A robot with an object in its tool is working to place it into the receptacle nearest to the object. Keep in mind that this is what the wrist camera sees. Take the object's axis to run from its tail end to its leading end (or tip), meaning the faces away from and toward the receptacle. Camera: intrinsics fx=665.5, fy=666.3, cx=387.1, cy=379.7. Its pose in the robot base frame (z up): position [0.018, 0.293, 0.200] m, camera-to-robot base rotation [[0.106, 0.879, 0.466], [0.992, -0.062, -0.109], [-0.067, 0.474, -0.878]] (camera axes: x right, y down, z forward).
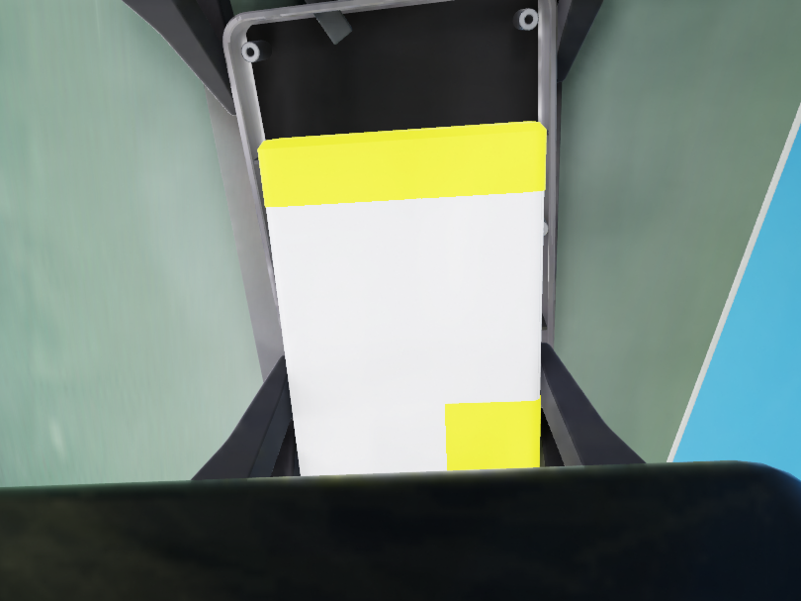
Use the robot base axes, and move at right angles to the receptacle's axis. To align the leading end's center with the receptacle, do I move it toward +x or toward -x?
+x
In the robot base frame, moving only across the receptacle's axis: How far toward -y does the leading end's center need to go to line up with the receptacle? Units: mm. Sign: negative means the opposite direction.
1.5
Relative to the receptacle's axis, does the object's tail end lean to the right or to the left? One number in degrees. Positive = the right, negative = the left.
0
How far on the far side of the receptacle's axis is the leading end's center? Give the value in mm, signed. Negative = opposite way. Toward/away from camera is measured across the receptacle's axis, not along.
-6.3
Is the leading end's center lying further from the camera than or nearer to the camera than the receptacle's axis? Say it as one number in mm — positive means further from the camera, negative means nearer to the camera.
-6.3
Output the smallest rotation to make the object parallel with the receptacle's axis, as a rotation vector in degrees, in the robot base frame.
[1, 6, 0]
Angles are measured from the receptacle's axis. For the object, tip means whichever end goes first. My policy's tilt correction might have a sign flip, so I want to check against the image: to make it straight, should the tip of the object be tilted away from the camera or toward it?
The tip should be tilted toward the camera.
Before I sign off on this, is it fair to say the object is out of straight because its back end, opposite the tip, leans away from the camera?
No
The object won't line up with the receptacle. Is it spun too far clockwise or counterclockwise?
It's spun 2° too far clockwise.
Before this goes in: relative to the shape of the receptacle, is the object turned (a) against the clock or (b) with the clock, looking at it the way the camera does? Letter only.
b
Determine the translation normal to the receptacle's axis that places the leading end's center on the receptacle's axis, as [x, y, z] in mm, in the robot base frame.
[6.1, -1.5, 0.0]
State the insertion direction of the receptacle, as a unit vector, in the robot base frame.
[0.00, 0.00, -1.00]
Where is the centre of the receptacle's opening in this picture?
(415, 333)
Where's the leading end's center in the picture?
(415, 358)
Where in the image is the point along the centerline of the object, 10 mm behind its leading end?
(413, 373)
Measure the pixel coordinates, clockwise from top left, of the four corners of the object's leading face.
(276, 138), (533, 120), (527, 537), (324, 540)
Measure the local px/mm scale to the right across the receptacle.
3.5
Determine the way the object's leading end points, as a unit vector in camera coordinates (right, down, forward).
[0.07, -0.37, 0.93]
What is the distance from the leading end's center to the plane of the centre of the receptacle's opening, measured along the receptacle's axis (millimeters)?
29.0
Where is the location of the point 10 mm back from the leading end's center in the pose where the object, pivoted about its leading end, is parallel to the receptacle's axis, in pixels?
(413, 377)
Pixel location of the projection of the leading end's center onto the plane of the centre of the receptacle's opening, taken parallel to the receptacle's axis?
(418, 313)
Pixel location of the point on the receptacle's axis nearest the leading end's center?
(411, 380)
